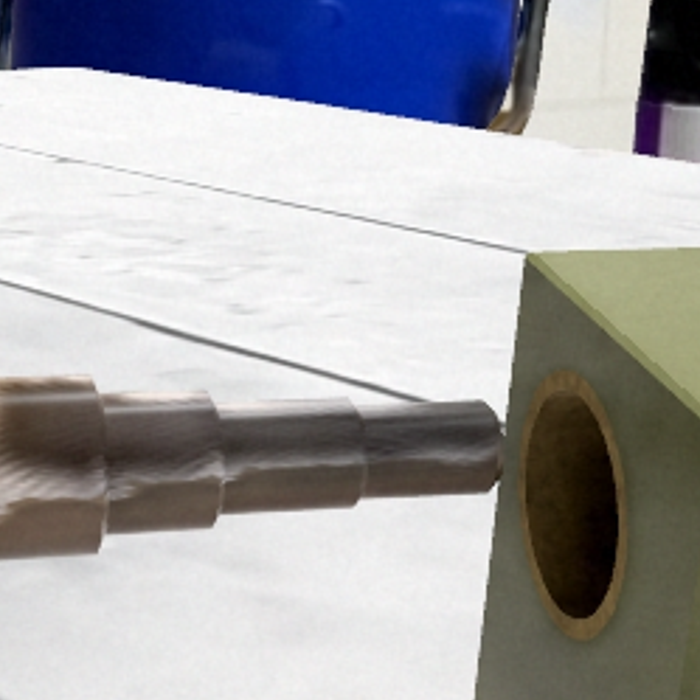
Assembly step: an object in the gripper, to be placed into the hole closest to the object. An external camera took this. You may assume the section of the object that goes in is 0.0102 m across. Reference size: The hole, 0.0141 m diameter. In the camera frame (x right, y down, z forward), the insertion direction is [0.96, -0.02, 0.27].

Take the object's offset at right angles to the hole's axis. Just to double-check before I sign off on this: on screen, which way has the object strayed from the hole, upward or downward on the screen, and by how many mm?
Upward, 3.8 mm
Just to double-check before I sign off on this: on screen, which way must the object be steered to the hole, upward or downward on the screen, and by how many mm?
Downward, 3.8 mm
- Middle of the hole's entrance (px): [569, 503]
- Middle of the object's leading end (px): [493, 446]
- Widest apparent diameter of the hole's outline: 230 px
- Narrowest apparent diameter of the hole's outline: 91 px
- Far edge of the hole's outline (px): [526, 504]
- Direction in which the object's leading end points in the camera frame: [0.98, -0.03, 0.21]
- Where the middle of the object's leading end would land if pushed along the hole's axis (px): [562, 442]
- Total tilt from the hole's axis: 3.5°
